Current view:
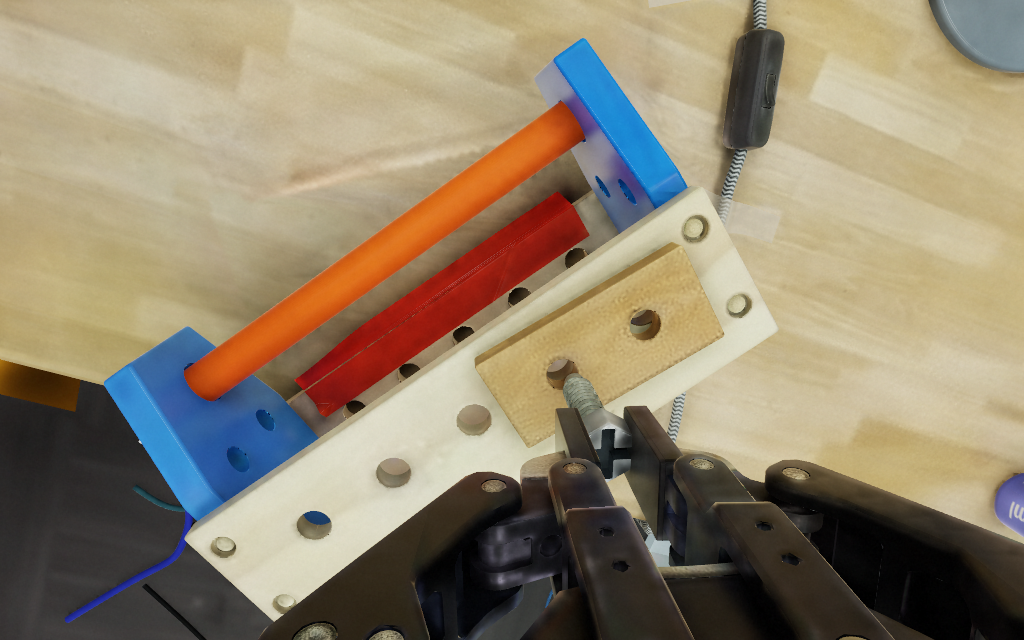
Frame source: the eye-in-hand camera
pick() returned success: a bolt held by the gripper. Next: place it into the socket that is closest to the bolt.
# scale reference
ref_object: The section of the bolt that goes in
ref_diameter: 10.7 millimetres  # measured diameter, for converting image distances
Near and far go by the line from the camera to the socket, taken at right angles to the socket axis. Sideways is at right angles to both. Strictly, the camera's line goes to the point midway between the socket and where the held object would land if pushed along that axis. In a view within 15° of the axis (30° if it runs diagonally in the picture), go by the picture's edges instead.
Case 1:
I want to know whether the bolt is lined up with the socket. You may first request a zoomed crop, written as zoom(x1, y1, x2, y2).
zoom(510, 330, 610, 430)
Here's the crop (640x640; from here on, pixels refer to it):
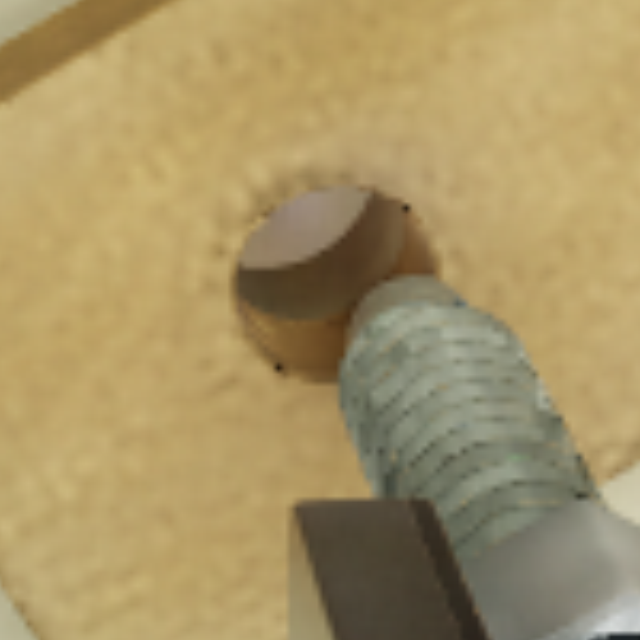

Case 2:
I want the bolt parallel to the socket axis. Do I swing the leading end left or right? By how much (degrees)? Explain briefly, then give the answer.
Leading end at (408, 329)
30 mm back along its center line: (519, 572)
If it were straight, that would be at (535, 561)
The difference has a component of 19.1 px left
At about 19.84 px/mm, that's 19.1 / 19.84 = 1.0 mm
Its back end leans asin(1.0 / 30) = 2° that way, so its leading end points right
Answer: left, 2°

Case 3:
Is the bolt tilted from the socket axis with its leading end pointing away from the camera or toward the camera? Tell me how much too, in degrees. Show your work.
If it were straight, the bolt would be seen about 26° from end-on
It's seen about 26° from end-on
Its back end leans 26 - 26 = 0°
Answer: 0°

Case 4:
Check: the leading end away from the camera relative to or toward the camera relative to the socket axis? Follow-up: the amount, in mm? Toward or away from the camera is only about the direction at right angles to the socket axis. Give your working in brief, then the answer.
Leading end at (408, 329), socket at (336, 284)
Gap along the axis ≈ 5.4 mm
Pushed straight in, it lands at (389, 294)
Its miss has a component of 32.8 px away from the camera
Scale that way ≈ 15.25 px/mm
Offset = 32.8 / 15.25 = 2.2 mm
Answer: away, 2.2 mm
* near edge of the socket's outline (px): (291, 201)
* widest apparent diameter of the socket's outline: 203 px
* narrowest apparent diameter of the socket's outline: 185 px
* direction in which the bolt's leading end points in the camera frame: [-0.08, -0.30, 0.95]
